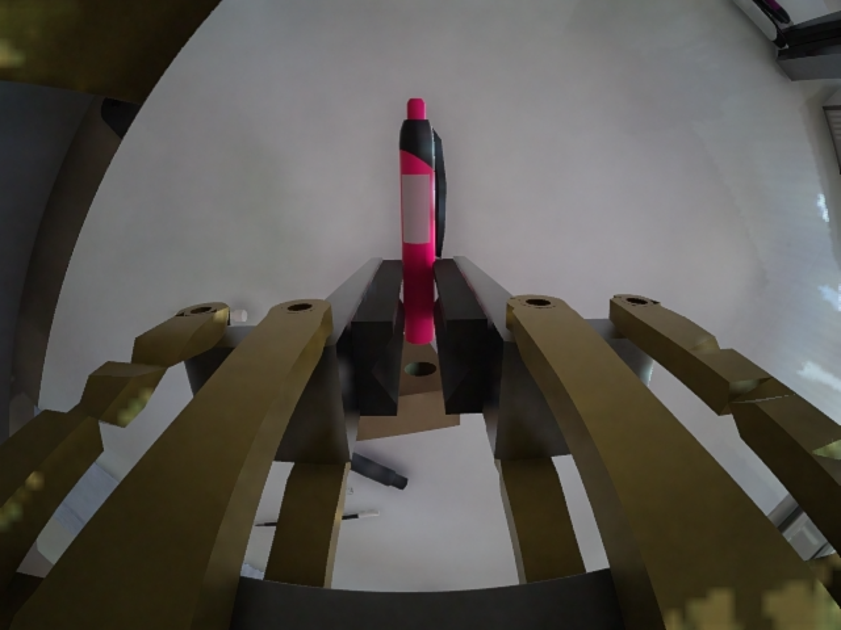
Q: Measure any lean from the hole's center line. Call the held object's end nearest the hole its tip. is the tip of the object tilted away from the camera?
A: yes

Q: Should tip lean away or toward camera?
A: toward

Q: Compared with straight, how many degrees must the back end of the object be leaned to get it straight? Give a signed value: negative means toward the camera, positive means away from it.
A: +6°
